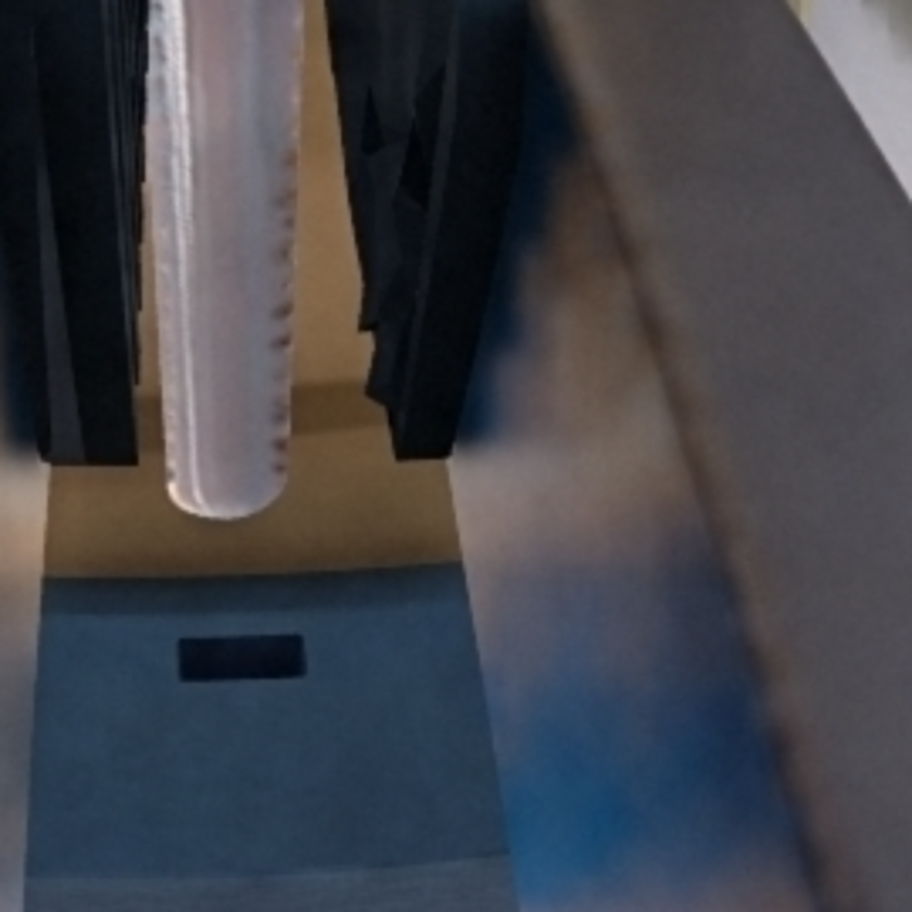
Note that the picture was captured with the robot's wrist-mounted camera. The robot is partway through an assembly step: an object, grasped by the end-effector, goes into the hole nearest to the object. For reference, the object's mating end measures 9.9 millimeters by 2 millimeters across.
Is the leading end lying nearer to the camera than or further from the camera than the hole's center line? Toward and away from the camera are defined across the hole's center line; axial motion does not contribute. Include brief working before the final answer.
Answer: Leading end at (223, 511), hole at (241, 657)
Gap along the axis ≈ 32.0 mm
Pushed straight in, it lands at (226, 671)
Its miss has a component of 13.8 px nearer to the camera
Scale that way ≈ 8.1 px/mm
Offset = 13.8 / 8.1 = 1.7 mm
=> Nearer

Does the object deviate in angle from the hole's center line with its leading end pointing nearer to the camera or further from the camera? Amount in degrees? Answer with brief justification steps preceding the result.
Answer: Leading end at (223, 511)
50 mm back along its center line: (219, 39)
If it were straight, that would be at (216, 60)
The difference has a component of 21.8 px further from the camera
At about 9.62 px/mm, that's 21.8 / 9.62 = 2.3 mm
Its back end leans asin(2.3 / 50) = 3° that way, so its leading end points nearer to the camera
=> Nearer, 3 degrees
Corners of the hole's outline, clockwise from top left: (176, 637), (303, 633), (307, 676), (176, 681)
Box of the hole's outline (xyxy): [176, 633, 307, 681]
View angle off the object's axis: 36 degrees
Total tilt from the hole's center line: 3 degrees
